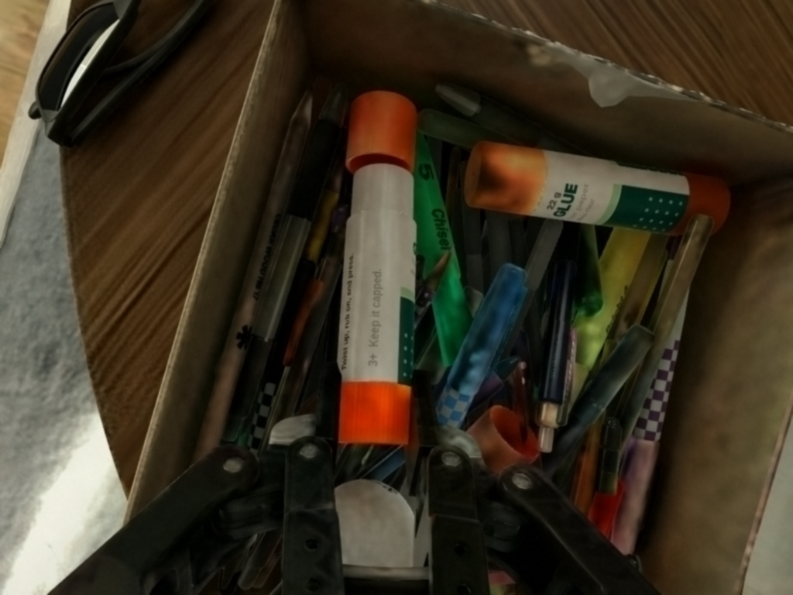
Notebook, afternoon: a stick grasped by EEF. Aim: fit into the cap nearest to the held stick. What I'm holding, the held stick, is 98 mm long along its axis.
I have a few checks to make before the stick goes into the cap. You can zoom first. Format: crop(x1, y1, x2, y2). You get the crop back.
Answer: crop(270, 70, 590, 390)
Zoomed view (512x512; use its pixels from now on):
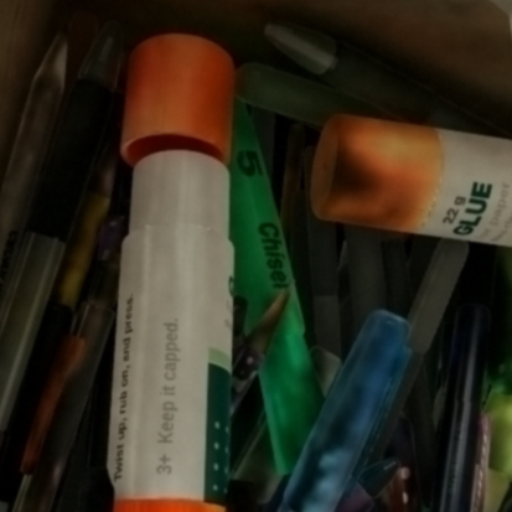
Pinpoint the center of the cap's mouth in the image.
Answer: (175, 157)
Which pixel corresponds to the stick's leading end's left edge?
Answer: (133, 173)
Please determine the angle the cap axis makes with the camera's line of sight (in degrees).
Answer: 65.3°
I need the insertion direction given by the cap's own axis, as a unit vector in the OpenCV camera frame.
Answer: [0.06, -0.98, 0.19]
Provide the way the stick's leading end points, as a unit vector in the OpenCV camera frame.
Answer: [0.03, -0.95, 0.30]
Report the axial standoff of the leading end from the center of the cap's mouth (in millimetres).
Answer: 4 mm
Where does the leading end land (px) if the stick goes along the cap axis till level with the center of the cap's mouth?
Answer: (182, 162)
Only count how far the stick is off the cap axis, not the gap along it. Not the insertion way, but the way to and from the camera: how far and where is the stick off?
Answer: 3 mm too far from the camera
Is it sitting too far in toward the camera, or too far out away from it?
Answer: Too far out away from it
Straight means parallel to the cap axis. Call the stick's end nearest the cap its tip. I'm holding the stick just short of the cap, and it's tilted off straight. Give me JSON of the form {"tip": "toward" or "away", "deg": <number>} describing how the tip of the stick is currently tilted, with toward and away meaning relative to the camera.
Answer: {"tip": "away", "deg": 6.6}
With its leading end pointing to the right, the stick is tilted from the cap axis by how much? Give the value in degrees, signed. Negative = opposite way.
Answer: -1.4
